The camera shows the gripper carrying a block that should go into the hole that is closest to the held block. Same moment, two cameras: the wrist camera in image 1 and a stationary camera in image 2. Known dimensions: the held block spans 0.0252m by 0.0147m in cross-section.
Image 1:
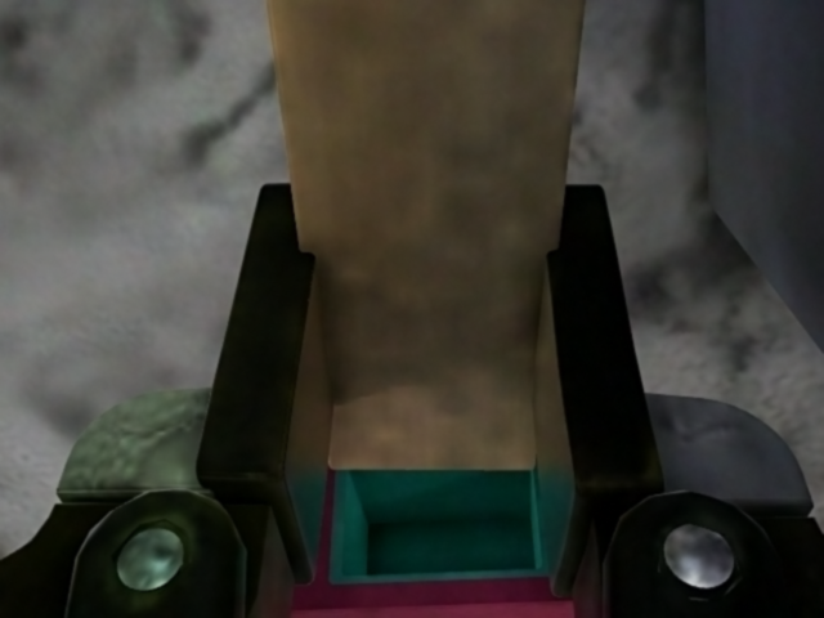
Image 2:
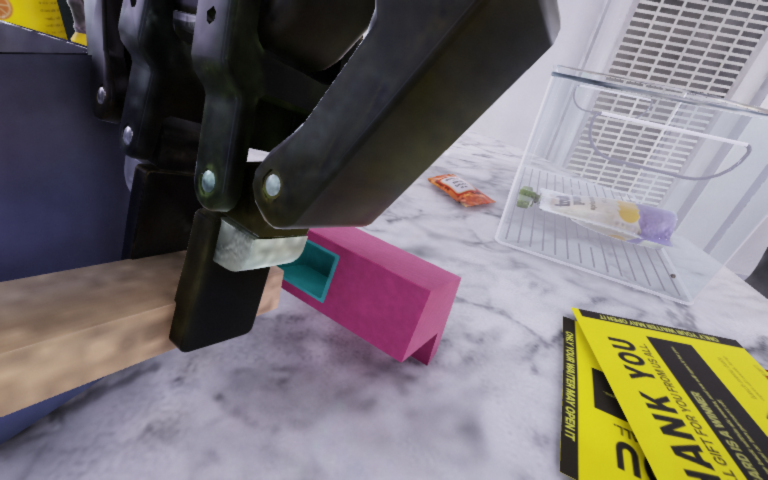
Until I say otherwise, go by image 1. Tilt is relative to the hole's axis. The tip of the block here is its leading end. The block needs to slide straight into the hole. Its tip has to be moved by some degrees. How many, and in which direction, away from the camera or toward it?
11 degrees, away from the camera.

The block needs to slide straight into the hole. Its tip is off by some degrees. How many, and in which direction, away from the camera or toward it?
11 degrees, toward the camera.

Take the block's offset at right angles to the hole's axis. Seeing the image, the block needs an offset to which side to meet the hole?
The left

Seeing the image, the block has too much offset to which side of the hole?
The right

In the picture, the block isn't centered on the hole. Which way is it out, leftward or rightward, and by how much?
Rightward, 1.0 mm

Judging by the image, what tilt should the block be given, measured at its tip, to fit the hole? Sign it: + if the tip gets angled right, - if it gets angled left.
6°

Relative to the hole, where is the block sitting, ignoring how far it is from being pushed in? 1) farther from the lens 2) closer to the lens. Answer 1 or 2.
1

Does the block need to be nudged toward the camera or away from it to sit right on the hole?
Toward it

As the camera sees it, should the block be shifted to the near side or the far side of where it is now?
the near side
